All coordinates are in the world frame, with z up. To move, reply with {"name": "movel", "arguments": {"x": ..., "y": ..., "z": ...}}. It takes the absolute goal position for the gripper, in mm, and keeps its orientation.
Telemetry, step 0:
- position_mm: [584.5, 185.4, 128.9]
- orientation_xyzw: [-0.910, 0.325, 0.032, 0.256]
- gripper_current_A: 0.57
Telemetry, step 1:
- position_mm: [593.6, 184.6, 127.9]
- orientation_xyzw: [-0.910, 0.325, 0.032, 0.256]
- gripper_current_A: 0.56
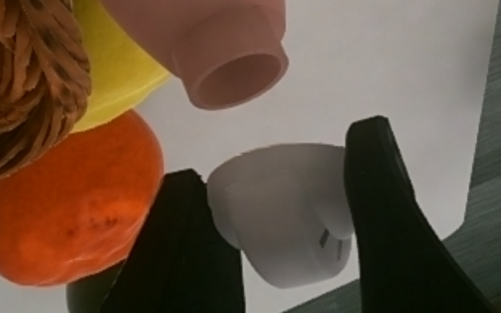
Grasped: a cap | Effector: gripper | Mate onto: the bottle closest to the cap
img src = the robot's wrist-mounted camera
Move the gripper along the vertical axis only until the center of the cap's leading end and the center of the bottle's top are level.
{"name": "movel", "arguments": {"x": 593.6, "y": 184.6, "z": 111.6}}

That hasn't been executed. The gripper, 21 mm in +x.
{"name": "movel", "arguments": {"x": 614.6, "y": 184.6, "z": 127.9}}
